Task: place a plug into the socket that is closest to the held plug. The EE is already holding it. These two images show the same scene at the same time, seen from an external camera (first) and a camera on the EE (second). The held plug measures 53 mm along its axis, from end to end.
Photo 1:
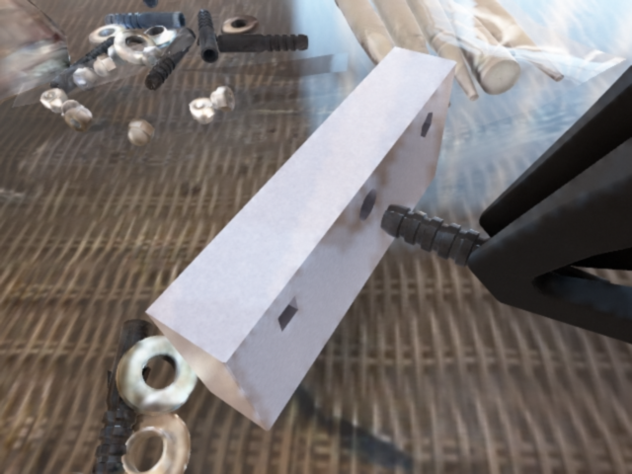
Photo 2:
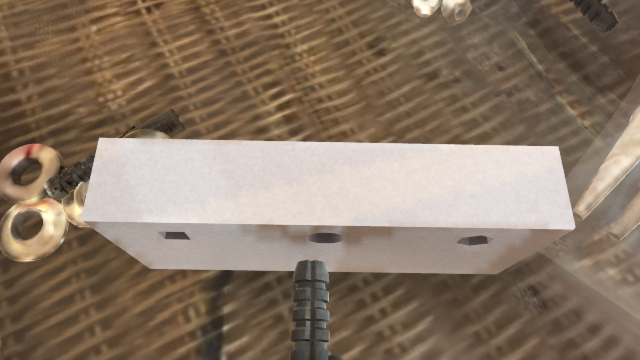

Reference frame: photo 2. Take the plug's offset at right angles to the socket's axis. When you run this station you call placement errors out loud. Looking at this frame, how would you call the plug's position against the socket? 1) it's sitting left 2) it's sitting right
1
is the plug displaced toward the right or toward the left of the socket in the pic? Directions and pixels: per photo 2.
toward the left
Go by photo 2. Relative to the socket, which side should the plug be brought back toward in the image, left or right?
Right
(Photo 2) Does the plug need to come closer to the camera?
No.
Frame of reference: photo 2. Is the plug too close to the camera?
Yes.
